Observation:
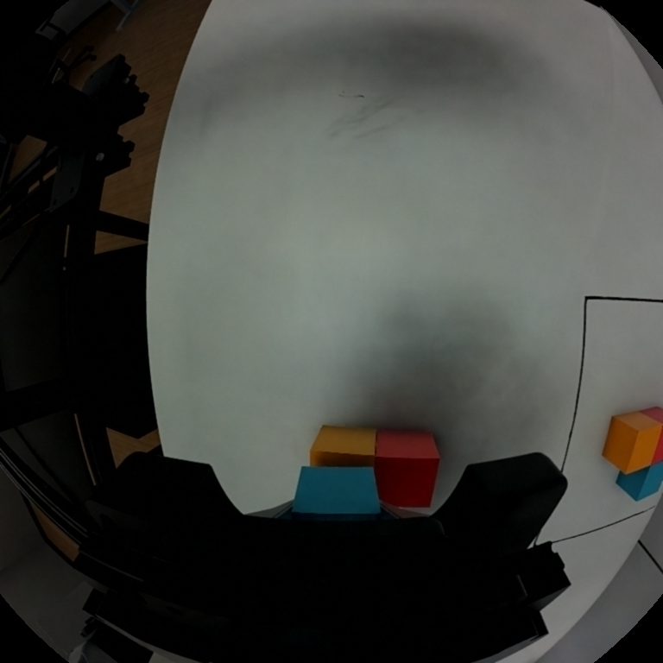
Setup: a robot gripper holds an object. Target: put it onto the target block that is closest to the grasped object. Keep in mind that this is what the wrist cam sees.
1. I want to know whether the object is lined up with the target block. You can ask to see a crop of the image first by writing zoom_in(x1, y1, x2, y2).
zoom_in(260, 430, 400, 570)
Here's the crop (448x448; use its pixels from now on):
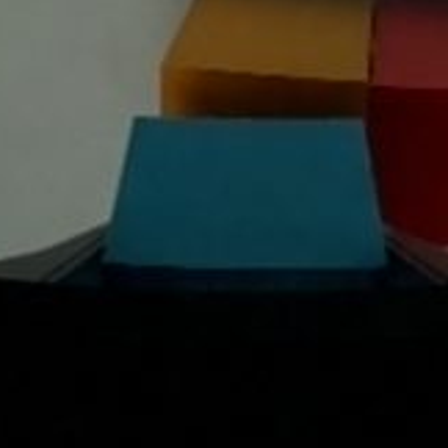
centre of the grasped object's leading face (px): (246, 205)
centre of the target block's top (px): (258, 157)
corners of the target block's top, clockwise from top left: (158, 61), (368, 80), (352, 241), (160, 221)
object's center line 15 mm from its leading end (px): (245, 257)
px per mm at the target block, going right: 5.0
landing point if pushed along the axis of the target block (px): (259, 156)
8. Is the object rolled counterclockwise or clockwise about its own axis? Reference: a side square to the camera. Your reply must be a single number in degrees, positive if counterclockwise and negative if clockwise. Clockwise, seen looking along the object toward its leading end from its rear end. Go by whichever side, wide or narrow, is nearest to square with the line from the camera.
0
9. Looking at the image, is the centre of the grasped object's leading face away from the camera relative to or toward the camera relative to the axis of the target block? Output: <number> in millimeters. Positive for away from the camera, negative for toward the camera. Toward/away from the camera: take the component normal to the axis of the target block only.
-0.2
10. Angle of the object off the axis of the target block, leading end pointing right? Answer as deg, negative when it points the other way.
-8
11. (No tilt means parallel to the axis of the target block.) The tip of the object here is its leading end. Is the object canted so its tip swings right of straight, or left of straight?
Left
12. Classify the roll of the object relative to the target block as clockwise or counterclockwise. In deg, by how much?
counterclockwise, 1°
